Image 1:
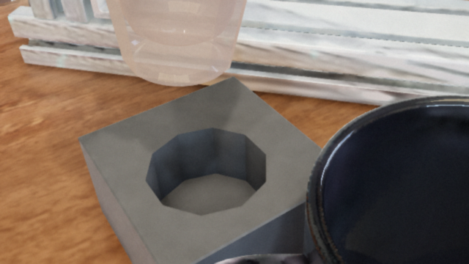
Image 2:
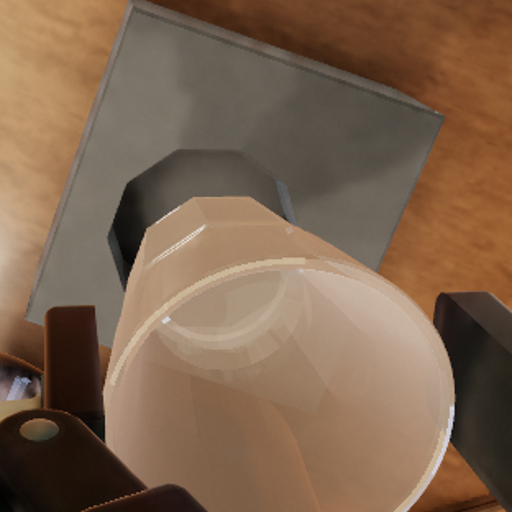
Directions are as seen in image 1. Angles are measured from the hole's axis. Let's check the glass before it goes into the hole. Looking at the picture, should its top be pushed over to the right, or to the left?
Left
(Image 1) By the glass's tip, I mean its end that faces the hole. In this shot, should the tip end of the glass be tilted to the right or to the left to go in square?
It should be tilted to the right.
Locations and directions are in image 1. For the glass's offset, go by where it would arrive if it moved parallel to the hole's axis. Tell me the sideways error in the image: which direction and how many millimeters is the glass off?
Left, 5.6 mm
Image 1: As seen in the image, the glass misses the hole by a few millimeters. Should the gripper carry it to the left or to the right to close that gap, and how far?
To the right, 5.6 mm
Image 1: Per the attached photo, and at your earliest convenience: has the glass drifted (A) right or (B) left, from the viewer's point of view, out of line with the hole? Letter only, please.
B
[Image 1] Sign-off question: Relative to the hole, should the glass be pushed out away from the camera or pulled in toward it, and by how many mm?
In toward the camera, 3.5 mm
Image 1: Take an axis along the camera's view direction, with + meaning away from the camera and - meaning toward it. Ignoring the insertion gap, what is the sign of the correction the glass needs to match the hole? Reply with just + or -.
-
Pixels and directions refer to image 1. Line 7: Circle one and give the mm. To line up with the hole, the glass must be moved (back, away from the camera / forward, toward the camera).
Forward, toward the camera, 3.5 mm
